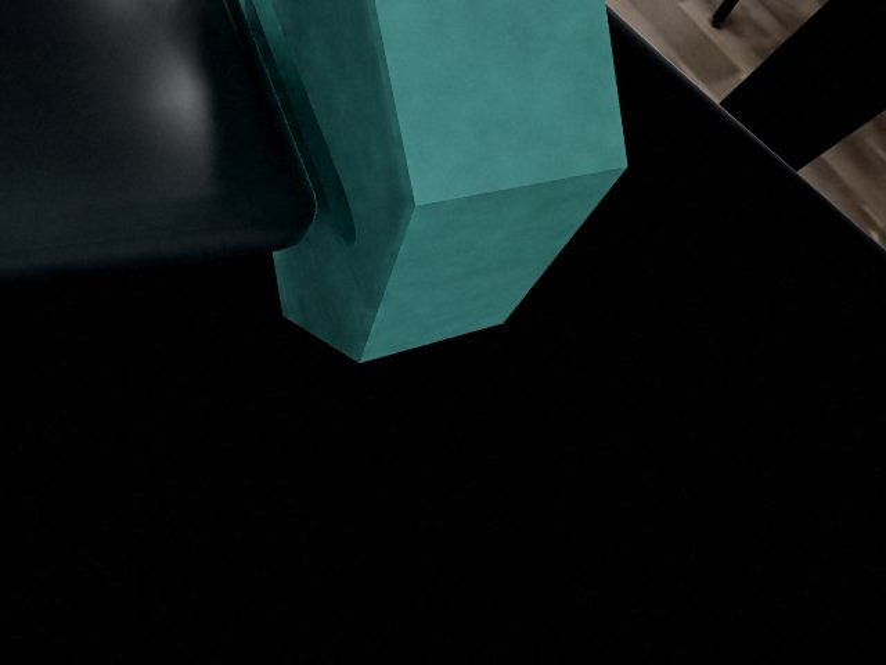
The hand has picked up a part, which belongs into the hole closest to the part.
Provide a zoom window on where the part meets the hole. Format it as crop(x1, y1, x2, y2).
crop(50, 0, 580, 530)
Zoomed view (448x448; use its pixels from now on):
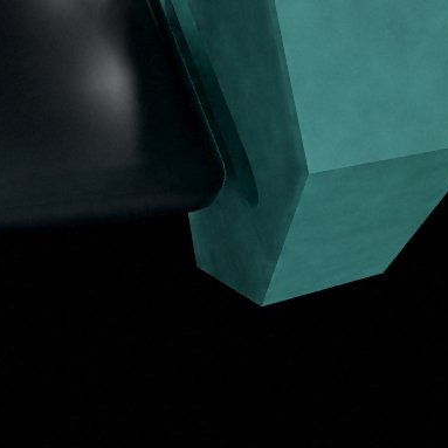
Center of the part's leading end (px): [187, 78]
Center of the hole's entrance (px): [206, 73]
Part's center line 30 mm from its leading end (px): [29, 80]
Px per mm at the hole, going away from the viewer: 1.1
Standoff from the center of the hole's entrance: 2 mm
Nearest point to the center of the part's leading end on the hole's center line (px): [194, 74]
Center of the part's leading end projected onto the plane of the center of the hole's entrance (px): [198, 76]
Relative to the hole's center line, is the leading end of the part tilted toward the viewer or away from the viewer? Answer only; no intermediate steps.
Away
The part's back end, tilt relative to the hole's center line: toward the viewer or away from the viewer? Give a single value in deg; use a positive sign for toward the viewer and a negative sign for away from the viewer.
6.2
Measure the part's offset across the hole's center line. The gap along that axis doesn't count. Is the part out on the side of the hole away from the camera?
Yes
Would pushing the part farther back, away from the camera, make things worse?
Yes
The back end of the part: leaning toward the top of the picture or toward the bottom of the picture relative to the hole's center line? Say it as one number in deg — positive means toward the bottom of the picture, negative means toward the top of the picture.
-4.6
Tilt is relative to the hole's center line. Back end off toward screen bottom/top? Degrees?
Toward screen top, 4.6°
